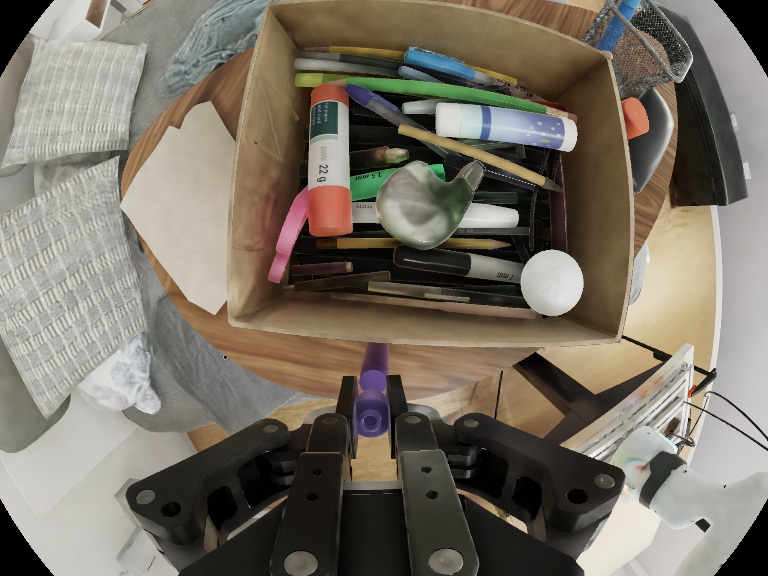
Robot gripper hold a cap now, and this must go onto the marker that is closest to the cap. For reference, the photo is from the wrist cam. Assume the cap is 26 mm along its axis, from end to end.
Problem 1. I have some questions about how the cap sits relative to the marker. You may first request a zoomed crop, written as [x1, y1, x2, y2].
[320, 330, 450, 460]
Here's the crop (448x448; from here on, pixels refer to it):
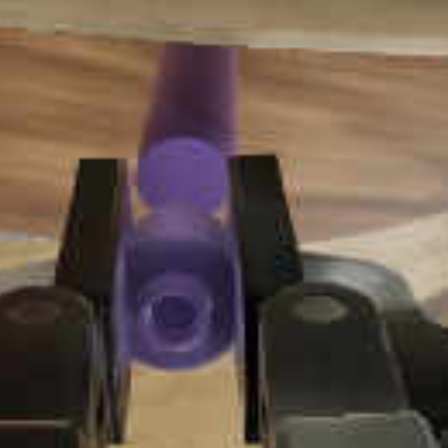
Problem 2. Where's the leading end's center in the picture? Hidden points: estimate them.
(179, 256)
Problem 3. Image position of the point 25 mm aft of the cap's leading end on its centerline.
(176, 315)
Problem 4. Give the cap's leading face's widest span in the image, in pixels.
113 px
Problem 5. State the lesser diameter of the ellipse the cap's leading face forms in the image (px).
104 px
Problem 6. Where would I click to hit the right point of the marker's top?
(233, 183)
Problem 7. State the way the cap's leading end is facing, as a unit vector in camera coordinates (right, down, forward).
[-0.02, 0.09, 1.00]
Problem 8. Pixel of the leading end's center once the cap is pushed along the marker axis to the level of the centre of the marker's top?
(183, 194)
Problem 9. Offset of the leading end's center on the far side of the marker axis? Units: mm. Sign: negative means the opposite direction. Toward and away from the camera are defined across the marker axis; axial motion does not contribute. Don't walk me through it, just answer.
2.4
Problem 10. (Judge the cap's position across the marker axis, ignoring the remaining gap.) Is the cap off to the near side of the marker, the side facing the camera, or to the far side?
far
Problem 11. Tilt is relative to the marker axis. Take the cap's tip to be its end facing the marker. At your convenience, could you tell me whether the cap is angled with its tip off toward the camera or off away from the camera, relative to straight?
Away
